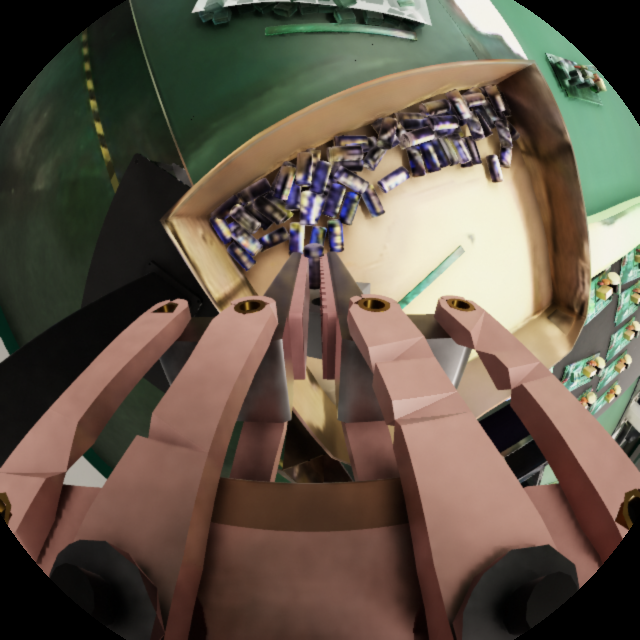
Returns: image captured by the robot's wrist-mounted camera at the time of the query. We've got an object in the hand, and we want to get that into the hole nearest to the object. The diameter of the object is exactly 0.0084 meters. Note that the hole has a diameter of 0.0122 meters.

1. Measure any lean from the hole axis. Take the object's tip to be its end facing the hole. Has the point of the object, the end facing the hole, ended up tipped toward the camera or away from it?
Away from it
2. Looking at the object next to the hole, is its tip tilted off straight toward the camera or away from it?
Its tip is tilted off away from the camera.
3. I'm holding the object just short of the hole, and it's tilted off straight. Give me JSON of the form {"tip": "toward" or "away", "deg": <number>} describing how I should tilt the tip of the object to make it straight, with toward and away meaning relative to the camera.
{"tip": "toward", "deg": 10}
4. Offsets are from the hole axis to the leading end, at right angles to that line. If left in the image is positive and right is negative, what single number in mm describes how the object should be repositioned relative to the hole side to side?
-4.0 mm
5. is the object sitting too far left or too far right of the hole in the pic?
too far left
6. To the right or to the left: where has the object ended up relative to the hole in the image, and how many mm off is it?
To the left, 4.0 mm
